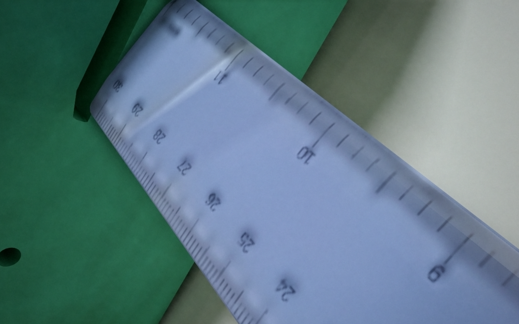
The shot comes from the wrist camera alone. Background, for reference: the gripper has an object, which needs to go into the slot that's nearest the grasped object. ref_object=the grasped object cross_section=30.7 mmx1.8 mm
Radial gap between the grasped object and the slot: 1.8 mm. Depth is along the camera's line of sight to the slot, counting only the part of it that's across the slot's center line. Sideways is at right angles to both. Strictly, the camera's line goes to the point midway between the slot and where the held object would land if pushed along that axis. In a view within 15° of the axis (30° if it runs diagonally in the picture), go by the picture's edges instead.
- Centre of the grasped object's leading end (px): (132,50)
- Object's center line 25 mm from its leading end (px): (184,106)
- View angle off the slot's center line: 30°
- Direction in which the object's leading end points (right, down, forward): [-0.51, -0.53, 0.67]
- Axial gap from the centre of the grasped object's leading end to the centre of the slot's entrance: 2.2 mm
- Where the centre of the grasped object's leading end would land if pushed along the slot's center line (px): (127,46)

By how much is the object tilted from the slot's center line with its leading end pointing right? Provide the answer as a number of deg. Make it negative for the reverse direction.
+1

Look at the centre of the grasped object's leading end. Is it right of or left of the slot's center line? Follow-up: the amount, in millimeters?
2.5 mm right

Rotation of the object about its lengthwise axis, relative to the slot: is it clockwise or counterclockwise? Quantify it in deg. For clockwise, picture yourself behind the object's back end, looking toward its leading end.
12° clockwise

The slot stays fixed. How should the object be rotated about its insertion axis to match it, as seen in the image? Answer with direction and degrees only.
counterclockwise 12 degrees

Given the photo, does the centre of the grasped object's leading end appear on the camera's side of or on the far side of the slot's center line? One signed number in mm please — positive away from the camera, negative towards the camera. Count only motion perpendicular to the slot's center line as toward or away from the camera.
+2.5

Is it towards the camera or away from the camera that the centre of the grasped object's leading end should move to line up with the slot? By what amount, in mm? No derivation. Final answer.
2.5 mm towards
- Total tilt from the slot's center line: 1°
